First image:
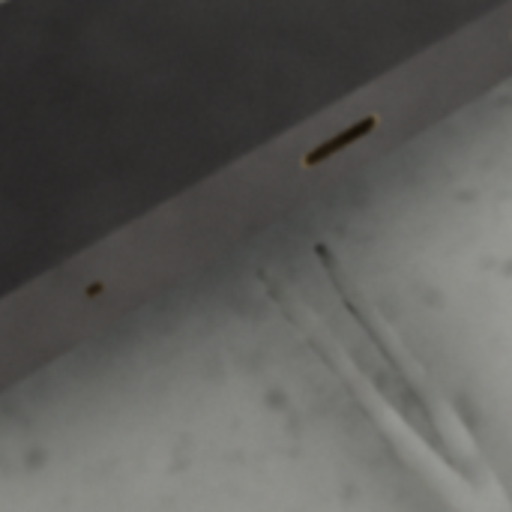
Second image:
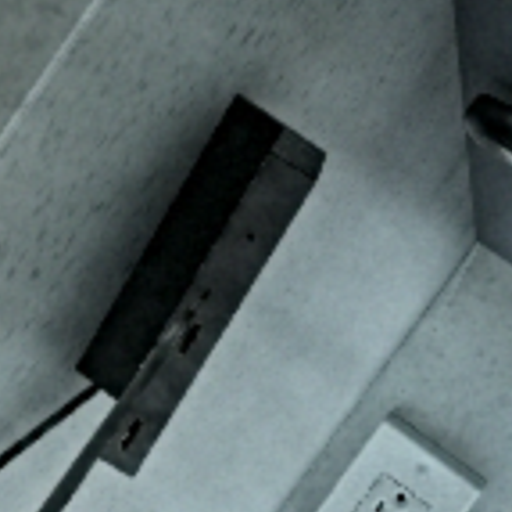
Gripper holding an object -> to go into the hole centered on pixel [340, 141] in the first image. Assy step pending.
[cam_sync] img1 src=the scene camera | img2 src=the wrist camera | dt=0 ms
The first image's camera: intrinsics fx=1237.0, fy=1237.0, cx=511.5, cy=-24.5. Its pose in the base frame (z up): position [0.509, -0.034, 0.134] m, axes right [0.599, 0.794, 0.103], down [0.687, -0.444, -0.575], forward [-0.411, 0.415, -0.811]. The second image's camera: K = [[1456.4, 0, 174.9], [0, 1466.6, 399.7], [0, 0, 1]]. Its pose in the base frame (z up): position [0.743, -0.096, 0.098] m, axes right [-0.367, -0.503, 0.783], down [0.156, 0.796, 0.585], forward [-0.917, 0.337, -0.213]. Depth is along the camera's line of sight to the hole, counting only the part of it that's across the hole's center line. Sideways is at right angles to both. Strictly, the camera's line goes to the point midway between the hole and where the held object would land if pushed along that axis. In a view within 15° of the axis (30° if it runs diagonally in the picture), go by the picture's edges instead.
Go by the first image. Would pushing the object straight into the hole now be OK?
No. Turn the object 17° anticlockwise, as seen from its rear end. Move the object 10 mm to the right. Then guide it straight in.
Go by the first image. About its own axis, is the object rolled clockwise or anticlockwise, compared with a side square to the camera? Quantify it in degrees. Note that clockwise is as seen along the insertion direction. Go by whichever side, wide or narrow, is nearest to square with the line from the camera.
clockwise, 28°
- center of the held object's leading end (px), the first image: [290, 258]
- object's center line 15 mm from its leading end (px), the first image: [383, 378]
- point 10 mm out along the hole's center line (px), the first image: [399, 206]
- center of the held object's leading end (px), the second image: [197, 300]
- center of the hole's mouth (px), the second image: [189, 338]
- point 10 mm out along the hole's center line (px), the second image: [182, 352]
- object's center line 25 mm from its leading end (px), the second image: [175, 332]
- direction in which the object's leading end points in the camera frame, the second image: [0.18, -0.30, 0.94]
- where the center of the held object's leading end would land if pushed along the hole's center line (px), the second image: [202, 292]
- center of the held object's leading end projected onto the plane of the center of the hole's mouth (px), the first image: [255, 213]
